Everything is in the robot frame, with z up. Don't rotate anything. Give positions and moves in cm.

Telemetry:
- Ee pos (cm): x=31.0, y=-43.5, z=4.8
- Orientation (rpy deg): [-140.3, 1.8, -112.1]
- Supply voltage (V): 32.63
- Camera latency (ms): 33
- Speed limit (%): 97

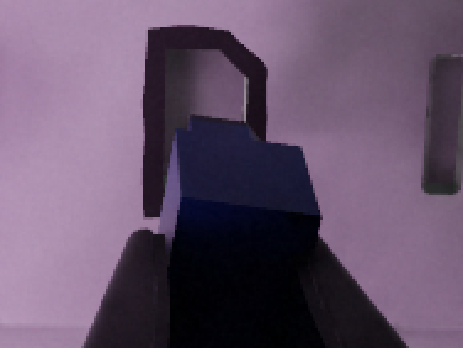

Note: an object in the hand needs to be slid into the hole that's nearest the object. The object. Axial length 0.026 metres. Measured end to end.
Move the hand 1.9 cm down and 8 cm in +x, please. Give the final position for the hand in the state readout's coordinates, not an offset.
x=39.0, y=-43.5, z=2.9

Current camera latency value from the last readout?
33 ms
